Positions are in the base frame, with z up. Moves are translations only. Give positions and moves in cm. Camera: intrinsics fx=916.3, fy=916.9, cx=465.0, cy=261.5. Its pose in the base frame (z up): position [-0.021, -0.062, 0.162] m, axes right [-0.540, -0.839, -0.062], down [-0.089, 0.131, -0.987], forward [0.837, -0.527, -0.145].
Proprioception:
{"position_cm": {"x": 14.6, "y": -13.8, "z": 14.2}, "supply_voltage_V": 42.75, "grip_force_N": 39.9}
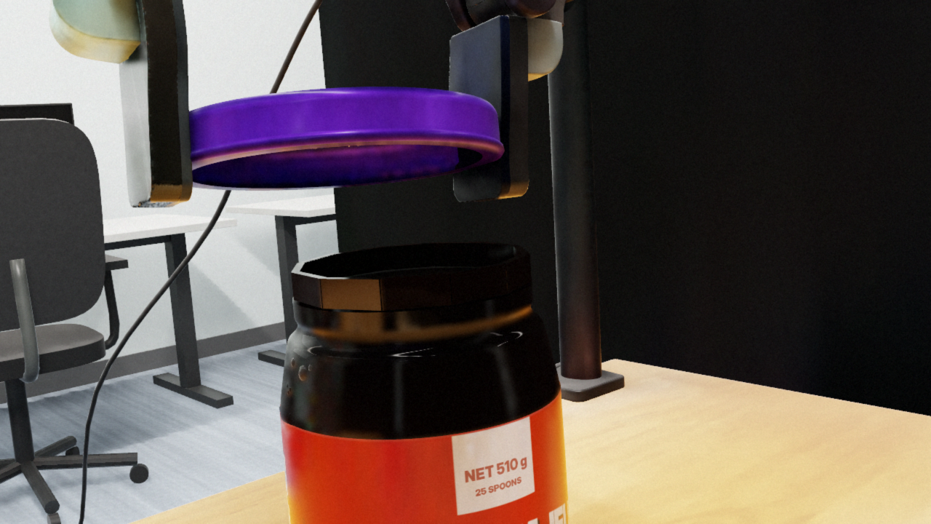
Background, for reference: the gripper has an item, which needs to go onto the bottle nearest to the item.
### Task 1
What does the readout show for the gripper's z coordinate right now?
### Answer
14.2 cm

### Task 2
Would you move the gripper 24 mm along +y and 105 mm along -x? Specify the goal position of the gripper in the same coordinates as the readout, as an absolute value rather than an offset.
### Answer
{"x": 4.1, "y": -11.4, "z": 14.2}
